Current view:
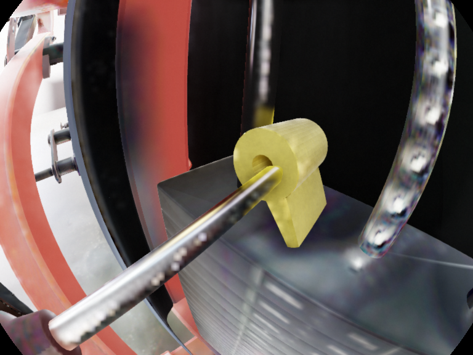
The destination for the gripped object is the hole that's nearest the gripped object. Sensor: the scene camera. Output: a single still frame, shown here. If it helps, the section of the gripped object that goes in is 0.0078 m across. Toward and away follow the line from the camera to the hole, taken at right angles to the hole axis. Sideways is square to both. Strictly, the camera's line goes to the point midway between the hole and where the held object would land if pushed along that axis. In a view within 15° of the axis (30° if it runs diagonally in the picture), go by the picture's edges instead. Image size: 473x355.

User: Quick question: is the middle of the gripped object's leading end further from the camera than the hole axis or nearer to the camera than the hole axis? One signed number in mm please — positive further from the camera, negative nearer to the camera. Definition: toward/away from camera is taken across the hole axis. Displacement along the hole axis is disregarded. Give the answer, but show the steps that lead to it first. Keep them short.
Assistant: Leading end at (278, 170), hole at (262, 167)
Gap along the axis ≈ 1.2 mm
Pushed straight in, it lands at (279, 169)
Its miss has a component of 13.7 px nearer to the camera
Scale that way ≈ 1.9 px/mm
Offset = 13.7 / 1.9 = 7.2 mm
Final answer: -7.2
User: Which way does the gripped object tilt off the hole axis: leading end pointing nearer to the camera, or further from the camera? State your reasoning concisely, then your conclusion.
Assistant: If it were straight, the gripped object would be seen about 34° from end-on
It's seen about 37° from end-on
Its back end leans 37 - 34 = 3° further from the camera, so its leading end points nearer to the camera
Final answer: nearer
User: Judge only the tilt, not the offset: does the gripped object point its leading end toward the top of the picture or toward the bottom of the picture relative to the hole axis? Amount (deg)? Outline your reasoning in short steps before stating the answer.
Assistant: Leading end at (278, 170)
50 mm back along its center line: (180, 250)
If it were straight, that would be at (174, 236)
The difference has a component of 15.4 px toward the bottom of the picture
At about 4.1 px/mm, that's 15.4 / 4.1 = 3.8 mm
Its back end leans asin(3.8 / 50) = 4° that way, so its leading end points toward the top of the picture
Final answer: up, 4°
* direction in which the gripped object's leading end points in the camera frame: [0.62, -0.42, 0.66]
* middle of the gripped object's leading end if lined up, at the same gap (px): (260, 167)
